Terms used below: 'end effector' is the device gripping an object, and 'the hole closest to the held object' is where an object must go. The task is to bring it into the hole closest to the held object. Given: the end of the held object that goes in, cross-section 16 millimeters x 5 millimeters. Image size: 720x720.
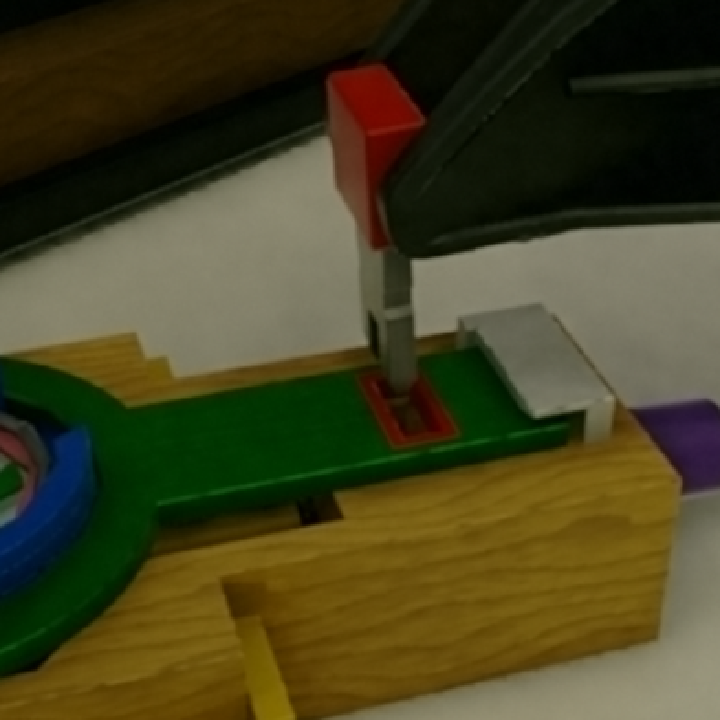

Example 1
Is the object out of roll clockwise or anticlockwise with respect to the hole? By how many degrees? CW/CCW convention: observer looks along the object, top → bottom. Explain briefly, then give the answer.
Across its bottom, its midline runs from [380, 374] to [399, 370]
Matched to the hole, that would run from [381, 374] to [399, 370]
So it's rolled about 0°
Answer: 0°
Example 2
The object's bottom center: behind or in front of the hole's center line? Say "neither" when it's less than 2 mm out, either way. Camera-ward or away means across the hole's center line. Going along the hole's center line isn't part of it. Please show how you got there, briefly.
Bottom at [390, 372], hole at [406, 404]
Gap along the axis ≈ 6.1 mm
Pushed straight in, it lands at [390, 401]
Its miss has a component of 3.3 px away from the viewer
Scale that way ≈ 3.3 px/mm
Offset = 3.3 / 3.3 = 1.0 mm
Answer: neither
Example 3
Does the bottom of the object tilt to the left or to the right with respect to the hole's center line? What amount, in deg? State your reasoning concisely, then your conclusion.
Bottom at [390, 372]
50 mm back along its center line: [376, 108]
If it were straight, that would be at [390, 102]
The difference has a component of 14.2 px to the left
At about 6.54 px/mm, that's 14.2 / 6.54 = 2.2 mm
Its top leans asin(2.2 / 50) = 3° that way, so its bottom points to the right
Answer: right, 3°
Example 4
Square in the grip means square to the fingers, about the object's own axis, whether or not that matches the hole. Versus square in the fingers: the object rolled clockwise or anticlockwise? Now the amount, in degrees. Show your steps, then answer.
Across its bottom, its midline runs from [380, 374] to [399, 370]
Square in the fingers, that would run from [381, 374] to [399, 370]
So it's rolled about 1° clockwise
Answer: clockwise, 1°
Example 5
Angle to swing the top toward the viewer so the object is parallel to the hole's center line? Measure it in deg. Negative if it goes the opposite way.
-2
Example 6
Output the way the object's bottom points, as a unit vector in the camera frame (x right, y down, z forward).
[0.04, 0.79, 0.61]
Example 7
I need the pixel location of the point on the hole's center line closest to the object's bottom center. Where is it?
[406, 375]
